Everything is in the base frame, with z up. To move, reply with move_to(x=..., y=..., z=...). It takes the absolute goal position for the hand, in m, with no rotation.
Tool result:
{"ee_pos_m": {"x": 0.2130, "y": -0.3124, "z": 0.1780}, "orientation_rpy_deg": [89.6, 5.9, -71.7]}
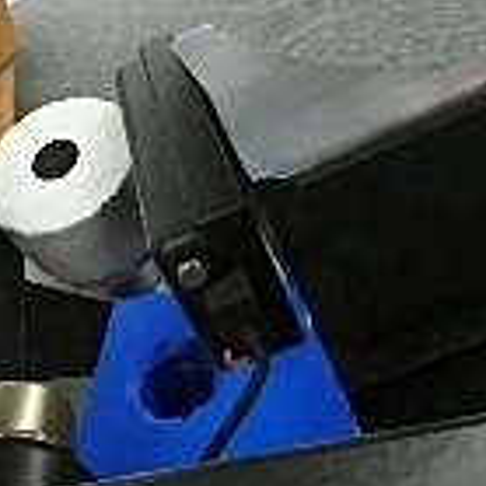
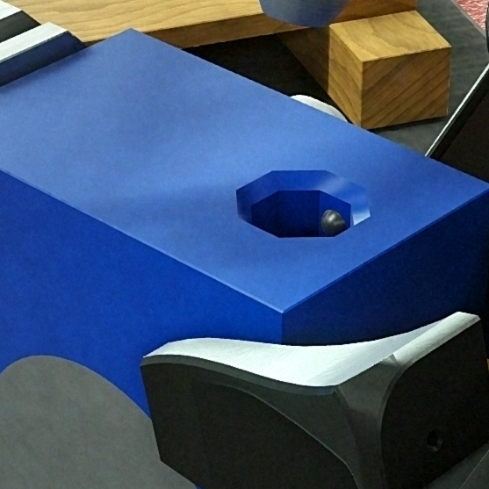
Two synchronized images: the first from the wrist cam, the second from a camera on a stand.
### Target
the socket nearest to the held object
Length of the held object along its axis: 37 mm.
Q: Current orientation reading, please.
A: [89.6, 5.9, -71.7]

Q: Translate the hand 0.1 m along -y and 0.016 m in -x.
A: move_to(x=0.1970, y=-0.4124, z=0.1780)

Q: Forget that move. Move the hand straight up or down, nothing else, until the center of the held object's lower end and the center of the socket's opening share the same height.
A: move_to(x=0.2130, y=-0.3124, z=0.1449)
